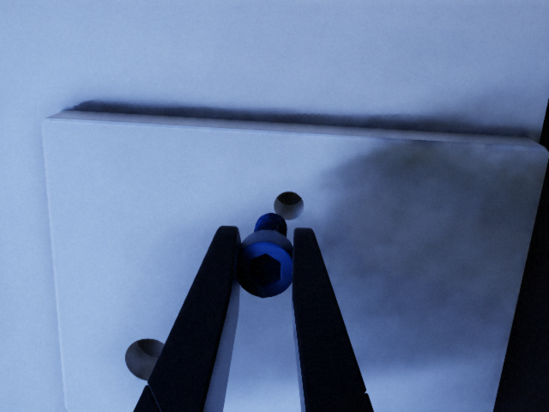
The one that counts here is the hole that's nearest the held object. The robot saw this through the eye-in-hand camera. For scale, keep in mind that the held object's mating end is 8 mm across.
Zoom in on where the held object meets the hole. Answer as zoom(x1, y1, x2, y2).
zoom(180, 140, 350, 310)
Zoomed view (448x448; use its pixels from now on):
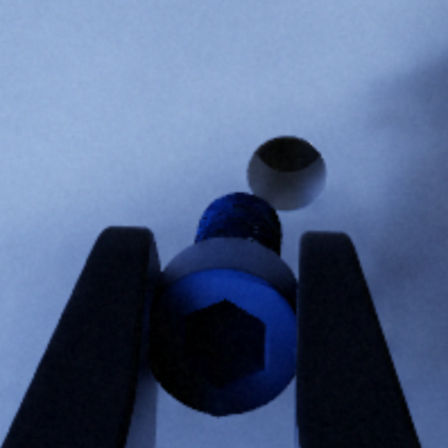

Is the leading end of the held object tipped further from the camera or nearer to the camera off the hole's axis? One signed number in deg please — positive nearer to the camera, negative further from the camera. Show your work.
Leading end at (240, 230)
20 mm back along its center line: (228, 305)
If it were straight, that would be at (230, 316)
The difference has a component of 10.6 px nearer to the camera
At about 10.97 px/mm, that's 10.6 / 10.97 = 1.0 mm
Its tail end leans asin(1.0 / 20) = 3° that way, so its leading end points further from the camera
Answer: -3

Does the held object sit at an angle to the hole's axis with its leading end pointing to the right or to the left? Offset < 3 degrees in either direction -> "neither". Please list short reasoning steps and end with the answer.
Leading end at (240, 230)
20 mm back along its center line: (228, 305)
If it were straight, that would be at (230, 316)
The difference has a component of 2.7 px to the left
At about 11.98 px/mm, that's 2.7 / 11.98 = 0.2 mm
Its tail end leans asin(0.2 / 20) = 1° that way, so its leading end points to the right
Answer: neither

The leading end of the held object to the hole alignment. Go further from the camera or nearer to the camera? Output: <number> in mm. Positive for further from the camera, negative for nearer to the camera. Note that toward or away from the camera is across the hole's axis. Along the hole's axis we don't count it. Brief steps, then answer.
Leading end at (240, 230), hole at (287, 174)
Gap along the axis ≈ 28.3 mm
Pushed straight in, it lands at (250, 142)
Its miss has a component of 29.6 px nearer to the camera
Scale that way ≈ 8.24 px/mm
Offset = 29.6 / 8.24 = 3.6 mm
Answer: 3.6

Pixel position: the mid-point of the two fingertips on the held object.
(215, 246)

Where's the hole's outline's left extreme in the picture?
(248, 171)

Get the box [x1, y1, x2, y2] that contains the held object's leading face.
[198, 190, 282, 270]

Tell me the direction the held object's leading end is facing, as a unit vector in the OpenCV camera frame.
[0.04, -0.28, 0.96]

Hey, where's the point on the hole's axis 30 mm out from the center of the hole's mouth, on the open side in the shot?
(284, 274)
